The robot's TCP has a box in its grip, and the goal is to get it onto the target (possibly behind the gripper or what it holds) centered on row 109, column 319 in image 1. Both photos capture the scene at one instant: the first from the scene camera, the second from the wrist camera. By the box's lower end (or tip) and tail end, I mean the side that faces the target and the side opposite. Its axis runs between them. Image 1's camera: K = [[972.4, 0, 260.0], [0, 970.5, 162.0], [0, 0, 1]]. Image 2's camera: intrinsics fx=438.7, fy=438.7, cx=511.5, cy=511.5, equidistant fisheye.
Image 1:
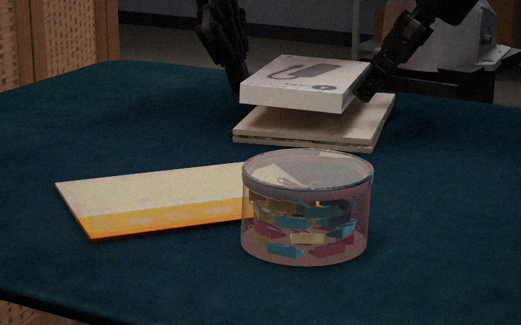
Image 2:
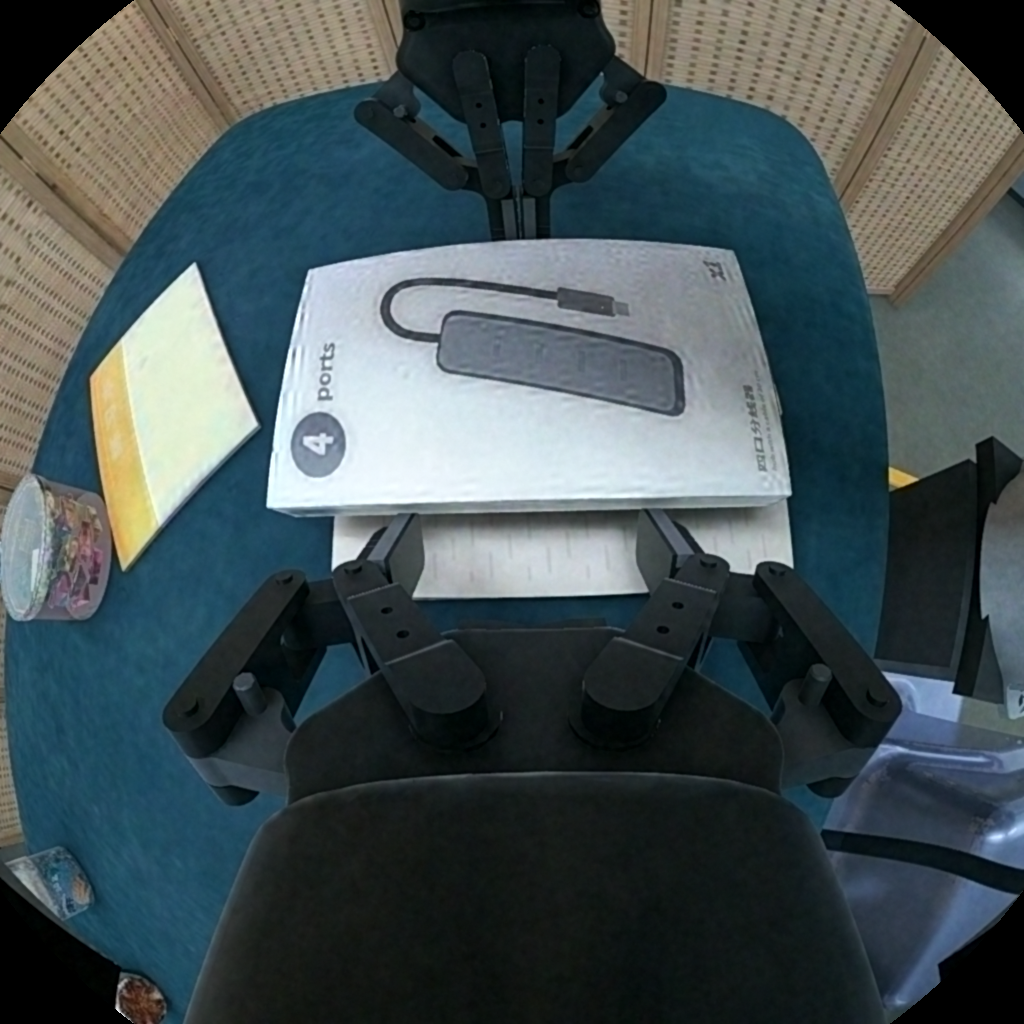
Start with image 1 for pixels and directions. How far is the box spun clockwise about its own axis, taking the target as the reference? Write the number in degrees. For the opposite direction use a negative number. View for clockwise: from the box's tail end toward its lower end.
0
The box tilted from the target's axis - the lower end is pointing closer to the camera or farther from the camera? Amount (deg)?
1° closer
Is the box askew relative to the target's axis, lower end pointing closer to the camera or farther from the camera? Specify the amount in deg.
1° closer
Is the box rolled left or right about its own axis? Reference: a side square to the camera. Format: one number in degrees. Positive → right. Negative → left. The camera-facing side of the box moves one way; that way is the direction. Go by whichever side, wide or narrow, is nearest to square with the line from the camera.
-11
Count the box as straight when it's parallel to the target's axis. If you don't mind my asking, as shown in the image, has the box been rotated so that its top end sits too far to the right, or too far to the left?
Its top end sits 2° too far to the right.
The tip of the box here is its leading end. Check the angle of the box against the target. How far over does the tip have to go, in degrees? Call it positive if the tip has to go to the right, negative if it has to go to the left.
+2°
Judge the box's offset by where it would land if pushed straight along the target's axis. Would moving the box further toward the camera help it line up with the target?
No
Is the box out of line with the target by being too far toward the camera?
Yes
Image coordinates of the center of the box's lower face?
[308, 90]
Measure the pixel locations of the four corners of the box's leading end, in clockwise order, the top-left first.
[238, 103], [281, 70], [369, 79], [341, 114]
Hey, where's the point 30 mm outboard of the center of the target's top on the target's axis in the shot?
[320, 84]
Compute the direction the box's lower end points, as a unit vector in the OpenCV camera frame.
[-0.05, 0.96, 0.29]
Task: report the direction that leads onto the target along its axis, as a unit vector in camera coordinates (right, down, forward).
[-0.01, 0.95, 0.30]
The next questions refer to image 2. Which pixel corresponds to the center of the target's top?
[559, 423]
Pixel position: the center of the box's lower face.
[530, 375]
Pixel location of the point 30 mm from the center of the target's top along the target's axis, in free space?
[560, 393]
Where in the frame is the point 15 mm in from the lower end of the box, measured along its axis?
[529, 356]
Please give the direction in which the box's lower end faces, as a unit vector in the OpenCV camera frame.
[0.06, 0.16, 0.98]
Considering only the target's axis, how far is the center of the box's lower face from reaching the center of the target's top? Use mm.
25 mm
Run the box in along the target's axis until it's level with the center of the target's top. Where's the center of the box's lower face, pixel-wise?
[533, 401]
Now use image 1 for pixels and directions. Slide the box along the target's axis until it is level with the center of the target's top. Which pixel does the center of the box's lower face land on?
[308, 111]
